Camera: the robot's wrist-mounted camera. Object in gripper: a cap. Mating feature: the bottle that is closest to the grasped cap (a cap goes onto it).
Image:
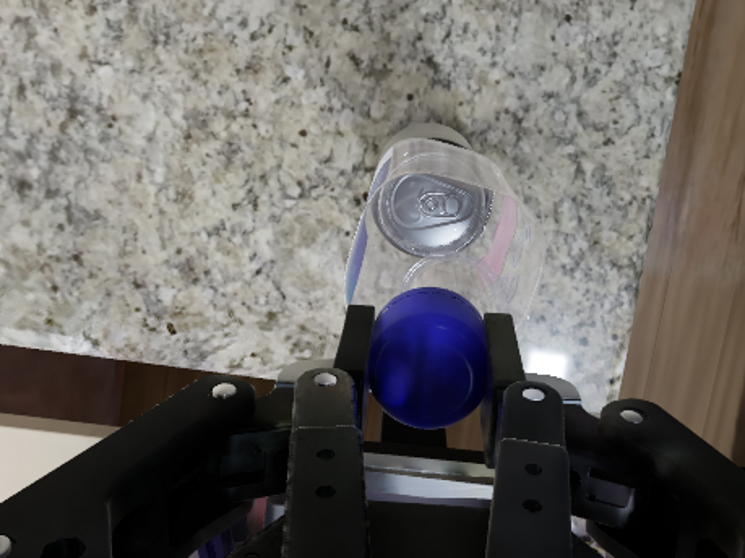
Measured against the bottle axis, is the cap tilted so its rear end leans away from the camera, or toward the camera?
away
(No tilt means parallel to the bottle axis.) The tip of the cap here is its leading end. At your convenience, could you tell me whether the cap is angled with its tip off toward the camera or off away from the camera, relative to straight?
Toward
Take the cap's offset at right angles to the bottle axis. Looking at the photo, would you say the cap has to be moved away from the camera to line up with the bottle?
Yes
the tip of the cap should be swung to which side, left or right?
left
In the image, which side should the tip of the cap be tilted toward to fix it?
Left
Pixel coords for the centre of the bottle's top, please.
(454, 328)
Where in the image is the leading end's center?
(429, 341)
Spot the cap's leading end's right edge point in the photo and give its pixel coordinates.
(488, 336)
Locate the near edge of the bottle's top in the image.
(449, 283)
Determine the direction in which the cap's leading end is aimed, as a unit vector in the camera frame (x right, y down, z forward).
[0.01, -0.20, 0.98]
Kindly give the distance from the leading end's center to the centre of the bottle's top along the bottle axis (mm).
10.0 mm
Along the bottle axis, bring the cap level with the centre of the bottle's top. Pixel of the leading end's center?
(428, 328)
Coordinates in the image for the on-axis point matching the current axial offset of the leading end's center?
(456, 341)
